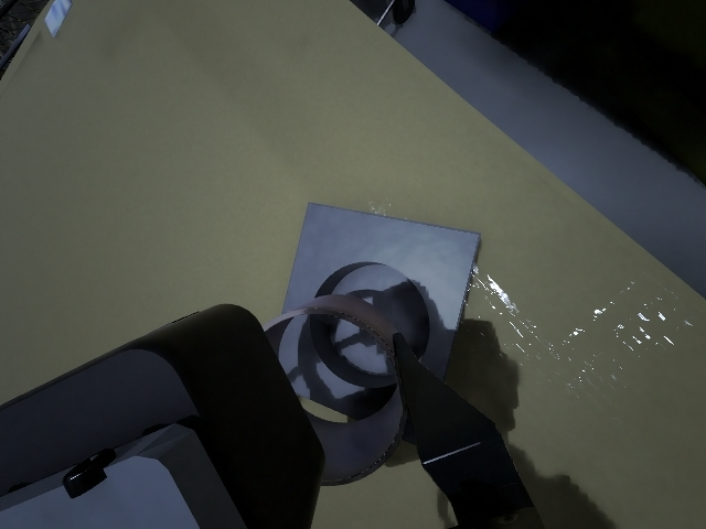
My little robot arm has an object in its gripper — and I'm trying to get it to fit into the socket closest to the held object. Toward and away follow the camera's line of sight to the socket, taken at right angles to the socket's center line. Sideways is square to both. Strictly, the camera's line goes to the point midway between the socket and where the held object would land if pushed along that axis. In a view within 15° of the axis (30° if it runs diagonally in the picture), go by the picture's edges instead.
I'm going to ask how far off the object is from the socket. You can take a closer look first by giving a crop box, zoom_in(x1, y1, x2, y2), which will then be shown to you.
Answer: zoom_in(170, 159, 540, 529)
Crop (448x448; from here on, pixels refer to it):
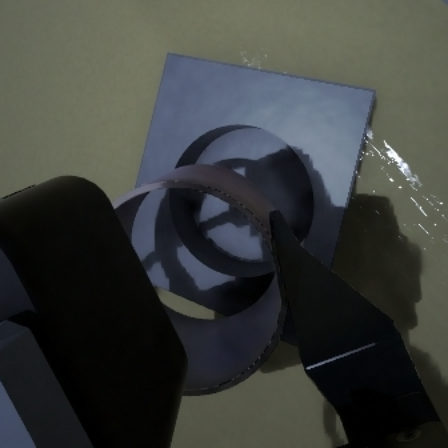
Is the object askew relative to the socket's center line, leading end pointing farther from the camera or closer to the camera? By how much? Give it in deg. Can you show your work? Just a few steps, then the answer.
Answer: Leading end at [203, 244]
30 mm back along its center line: [189, 269]
If it were straight, that would be at [177, 260]
The difference has a component of 6.4 px closer to the camera
At about 2.11 px/mm, that's 6.4 / 2.11 = 3.0 mm
Its rear end leans asin(3.0 / 30) = 6° that way, so its leading end points farther from the camera
Final answer: farther, 6°
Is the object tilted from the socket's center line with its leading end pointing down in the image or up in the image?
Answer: up
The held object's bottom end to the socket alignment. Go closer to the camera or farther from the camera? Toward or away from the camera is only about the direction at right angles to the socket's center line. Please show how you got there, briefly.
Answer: Leading end at [203, 244], socket at [236, 199]
Gap along the axis ≈ 18.2 mm
Pushed straight in, it lands at [215, 236]
Its miss has a component of 35.5 px farther from the camera
Scale that way ≈ 1.7 px/mm
Offset = 35.5 / 1.7 = 20.9 mm
Final answer: closer
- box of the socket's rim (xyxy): [169, 124, 313, 277]
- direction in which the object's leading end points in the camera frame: [0.15, -0.03, 0.99]
